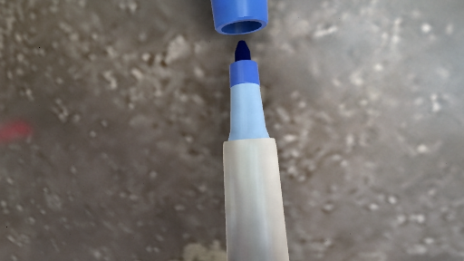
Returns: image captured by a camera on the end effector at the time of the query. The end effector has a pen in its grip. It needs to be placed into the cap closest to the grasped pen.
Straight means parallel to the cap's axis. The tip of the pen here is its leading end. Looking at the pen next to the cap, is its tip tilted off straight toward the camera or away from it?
Its tip is tilted off away from the camera.
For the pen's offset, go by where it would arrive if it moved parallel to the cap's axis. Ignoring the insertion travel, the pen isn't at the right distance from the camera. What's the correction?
Move it farther from the camera.
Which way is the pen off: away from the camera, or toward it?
toward
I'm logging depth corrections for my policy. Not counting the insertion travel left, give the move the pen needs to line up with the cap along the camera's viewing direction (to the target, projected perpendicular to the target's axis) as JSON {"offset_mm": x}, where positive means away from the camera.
{"offset_mm": 1.8}
